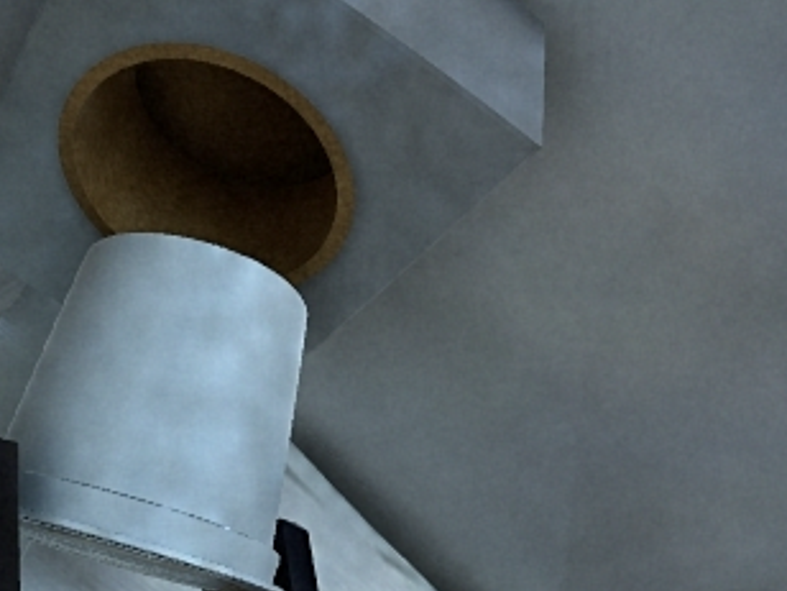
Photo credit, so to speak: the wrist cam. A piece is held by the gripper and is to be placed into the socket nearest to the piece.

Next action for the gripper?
Tilt the piece's back end 9 degrees left and 20 degrees towards the camera, pivoting on its leading end. Shift the piece 7 mm left and 14 mm towards the camera. Then push it straight in.
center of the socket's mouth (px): [200, 180]
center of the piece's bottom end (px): [196, 285]
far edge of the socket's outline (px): [160, 264]
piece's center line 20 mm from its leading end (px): [162, 402]
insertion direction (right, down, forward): [0.34, -0.70, 0.63]
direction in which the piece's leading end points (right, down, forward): [0.27, -0.91, 0.32]
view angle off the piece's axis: 69 degrees
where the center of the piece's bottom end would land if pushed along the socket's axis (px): [210, 255]
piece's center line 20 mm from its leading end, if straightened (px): [152, 377]
